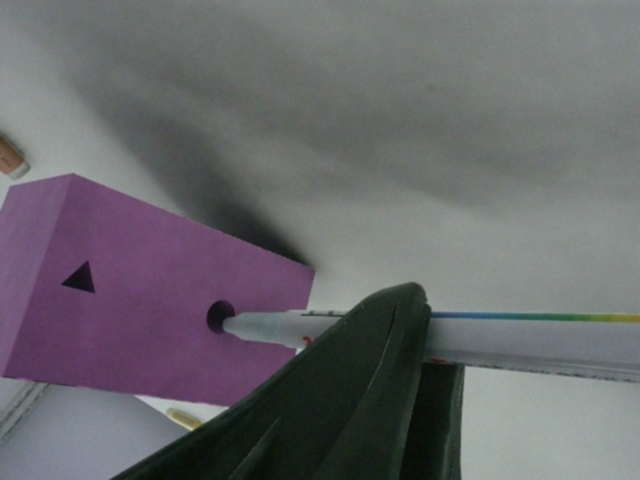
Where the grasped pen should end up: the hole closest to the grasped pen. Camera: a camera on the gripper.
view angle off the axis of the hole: 35 degrees
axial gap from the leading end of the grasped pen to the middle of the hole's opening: 0.4 mm
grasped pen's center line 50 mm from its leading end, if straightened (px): [336, 349]
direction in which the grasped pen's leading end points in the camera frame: [-0.70, 0.08, 0.71]
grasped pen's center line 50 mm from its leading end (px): [336, 331]
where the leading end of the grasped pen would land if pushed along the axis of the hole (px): [220, 324]
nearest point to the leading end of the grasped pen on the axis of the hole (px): [221, 317]
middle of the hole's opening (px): [221, 317]
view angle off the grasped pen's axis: 34 degrees
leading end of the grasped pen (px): [221, 324]
